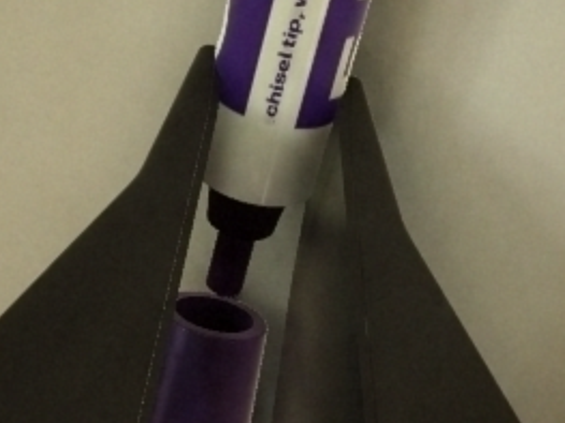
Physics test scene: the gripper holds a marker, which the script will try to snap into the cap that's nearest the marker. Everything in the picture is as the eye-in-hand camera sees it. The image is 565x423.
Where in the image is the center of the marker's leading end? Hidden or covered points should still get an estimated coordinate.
[220, 297]

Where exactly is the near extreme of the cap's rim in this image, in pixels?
[210, 330]

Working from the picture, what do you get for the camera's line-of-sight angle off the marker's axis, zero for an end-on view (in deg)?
58

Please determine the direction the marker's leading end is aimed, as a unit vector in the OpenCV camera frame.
[-0.23, 0.82, 0.52]

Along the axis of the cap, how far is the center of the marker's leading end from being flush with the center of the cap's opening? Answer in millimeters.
4.0 mm

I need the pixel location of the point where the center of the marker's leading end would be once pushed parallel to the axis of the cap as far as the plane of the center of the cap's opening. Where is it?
[214, 323]

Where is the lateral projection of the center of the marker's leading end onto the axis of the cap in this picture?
[220, 288]

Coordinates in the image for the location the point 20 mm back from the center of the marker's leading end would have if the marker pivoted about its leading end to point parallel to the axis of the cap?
[255, 159]

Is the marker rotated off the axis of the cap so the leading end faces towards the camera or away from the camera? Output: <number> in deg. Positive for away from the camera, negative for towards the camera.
+10

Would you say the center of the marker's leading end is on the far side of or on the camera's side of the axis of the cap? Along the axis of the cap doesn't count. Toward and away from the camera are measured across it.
camera's side

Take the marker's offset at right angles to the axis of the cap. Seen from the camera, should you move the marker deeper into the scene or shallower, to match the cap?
Deeper

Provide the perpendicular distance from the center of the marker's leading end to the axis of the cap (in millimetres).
3.3
